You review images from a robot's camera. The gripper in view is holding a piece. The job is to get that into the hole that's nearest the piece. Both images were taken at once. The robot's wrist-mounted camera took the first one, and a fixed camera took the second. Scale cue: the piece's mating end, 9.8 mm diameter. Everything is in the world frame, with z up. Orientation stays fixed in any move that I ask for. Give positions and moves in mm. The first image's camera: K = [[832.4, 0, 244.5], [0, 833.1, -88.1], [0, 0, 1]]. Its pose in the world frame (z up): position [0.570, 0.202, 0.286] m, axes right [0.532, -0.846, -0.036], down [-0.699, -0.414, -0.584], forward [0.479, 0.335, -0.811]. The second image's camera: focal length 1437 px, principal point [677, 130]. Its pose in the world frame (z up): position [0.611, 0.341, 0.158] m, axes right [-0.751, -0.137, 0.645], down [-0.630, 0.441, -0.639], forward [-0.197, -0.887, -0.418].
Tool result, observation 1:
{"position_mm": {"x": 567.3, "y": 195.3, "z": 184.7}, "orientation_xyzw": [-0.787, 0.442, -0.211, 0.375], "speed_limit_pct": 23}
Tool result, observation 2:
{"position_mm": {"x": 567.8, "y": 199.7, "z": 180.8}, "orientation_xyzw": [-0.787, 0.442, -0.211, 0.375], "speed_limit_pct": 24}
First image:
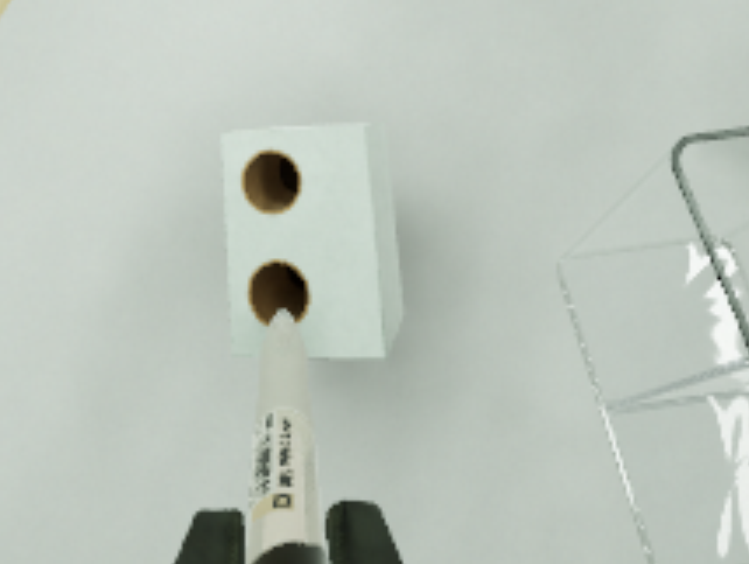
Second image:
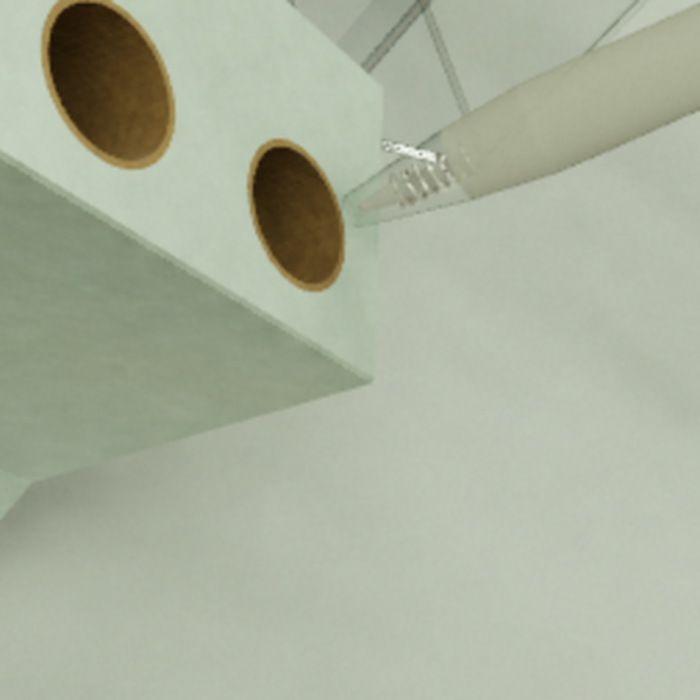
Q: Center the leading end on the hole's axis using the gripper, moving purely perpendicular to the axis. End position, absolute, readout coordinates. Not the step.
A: {"x": 570.4, "y": 203.3, "z": 182.1}
